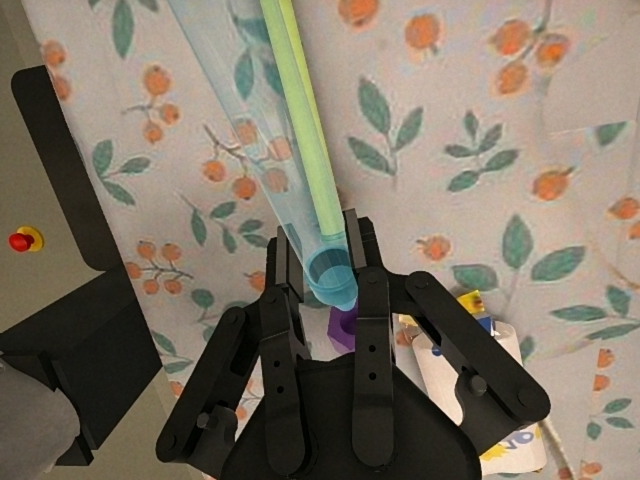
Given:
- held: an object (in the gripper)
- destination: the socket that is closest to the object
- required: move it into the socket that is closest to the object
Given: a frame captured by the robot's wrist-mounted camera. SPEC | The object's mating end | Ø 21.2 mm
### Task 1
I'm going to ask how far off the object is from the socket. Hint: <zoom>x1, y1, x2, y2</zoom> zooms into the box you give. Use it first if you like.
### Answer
<zoom>250, 210, 440, 400</zoom>
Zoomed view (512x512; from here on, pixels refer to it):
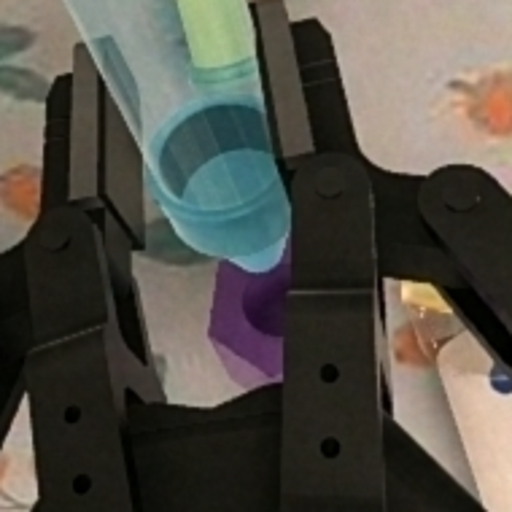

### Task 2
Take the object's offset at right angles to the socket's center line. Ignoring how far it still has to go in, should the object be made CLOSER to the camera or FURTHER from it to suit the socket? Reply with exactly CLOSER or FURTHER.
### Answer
FURTHER

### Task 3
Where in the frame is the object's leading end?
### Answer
(260, 253)

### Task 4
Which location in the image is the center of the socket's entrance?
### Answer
(281, 298)

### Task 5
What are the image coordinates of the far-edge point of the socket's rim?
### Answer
(268, 265)

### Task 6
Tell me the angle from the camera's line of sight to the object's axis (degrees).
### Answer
32.0°

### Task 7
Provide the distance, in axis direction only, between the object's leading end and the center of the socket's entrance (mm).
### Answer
32.0 mm

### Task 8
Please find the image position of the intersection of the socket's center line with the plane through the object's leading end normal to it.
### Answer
(258, 237)

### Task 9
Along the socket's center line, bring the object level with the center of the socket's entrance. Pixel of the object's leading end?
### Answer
(282, 313)
